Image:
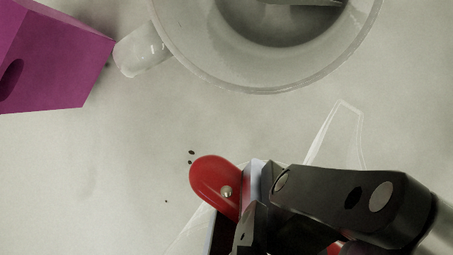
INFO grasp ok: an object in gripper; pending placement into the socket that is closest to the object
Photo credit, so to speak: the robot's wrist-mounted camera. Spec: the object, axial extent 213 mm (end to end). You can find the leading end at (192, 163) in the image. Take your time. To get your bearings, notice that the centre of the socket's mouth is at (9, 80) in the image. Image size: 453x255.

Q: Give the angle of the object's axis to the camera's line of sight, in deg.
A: 85
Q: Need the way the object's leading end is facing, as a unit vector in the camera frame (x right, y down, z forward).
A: [-0.81, -0.58, 0.08]
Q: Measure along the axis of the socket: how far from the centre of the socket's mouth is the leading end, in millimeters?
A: 77.1 mm
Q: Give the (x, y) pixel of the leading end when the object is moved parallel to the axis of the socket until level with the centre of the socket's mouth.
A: (22, 66)
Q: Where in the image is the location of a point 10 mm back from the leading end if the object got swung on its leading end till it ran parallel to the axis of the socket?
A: (214, 175)
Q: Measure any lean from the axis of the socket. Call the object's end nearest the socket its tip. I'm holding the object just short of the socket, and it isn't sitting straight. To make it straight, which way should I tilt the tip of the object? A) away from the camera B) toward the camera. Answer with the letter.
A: B
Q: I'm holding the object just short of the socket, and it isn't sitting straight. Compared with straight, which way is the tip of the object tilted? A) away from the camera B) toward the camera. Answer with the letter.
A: A
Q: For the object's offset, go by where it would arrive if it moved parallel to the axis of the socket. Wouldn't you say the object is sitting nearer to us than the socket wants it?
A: No
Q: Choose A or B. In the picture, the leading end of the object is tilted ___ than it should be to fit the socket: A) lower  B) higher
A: B
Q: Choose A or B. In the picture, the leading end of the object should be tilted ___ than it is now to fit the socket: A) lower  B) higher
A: A
